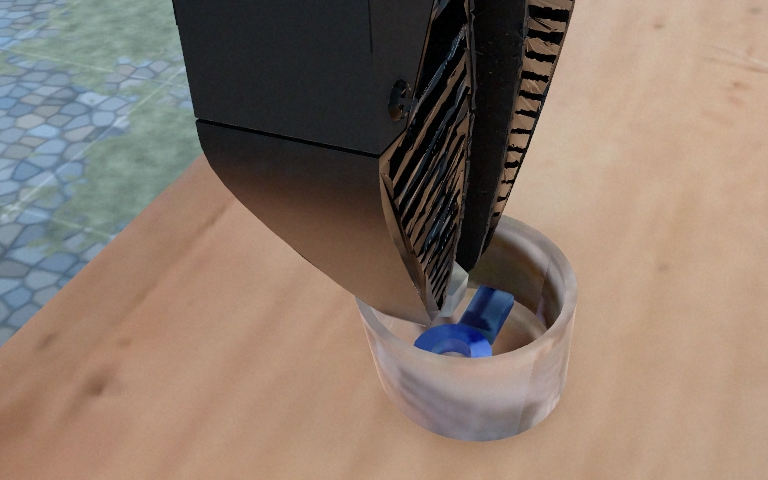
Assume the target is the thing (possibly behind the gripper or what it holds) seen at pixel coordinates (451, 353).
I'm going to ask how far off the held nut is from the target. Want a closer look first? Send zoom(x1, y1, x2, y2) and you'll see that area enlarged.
zoom(330, 250, 550, 470)
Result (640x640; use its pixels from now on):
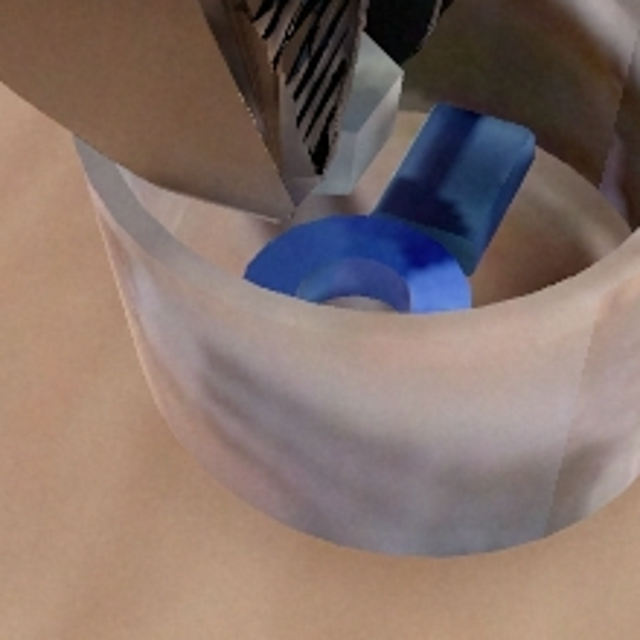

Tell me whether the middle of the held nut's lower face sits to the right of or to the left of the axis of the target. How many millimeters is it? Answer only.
4.1 mm left

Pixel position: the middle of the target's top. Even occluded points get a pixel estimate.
(353, 299)

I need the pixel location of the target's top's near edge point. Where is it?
(356, 391)

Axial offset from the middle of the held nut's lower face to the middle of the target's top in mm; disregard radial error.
19.8 mm

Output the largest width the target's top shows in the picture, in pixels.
235

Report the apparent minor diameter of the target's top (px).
176

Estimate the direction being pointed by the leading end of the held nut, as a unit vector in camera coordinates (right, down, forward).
[-0.06, 0.78, 0.62]

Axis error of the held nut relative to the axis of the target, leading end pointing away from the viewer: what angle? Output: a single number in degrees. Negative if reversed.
-2.4

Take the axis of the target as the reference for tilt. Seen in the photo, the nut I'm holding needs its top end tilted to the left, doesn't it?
Yes

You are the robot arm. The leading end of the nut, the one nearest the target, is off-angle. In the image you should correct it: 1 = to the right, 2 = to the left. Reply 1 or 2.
1

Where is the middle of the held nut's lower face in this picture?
(288, 129)

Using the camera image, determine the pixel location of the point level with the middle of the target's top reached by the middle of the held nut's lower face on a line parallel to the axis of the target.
(293, 341)

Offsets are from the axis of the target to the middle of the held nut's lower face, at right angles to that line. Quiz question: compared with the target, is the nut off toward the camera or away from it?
Toward it

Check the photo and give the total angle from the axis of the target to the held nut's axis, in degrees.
6.7

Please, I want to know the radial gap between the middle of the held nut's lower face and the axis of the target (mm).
5.5
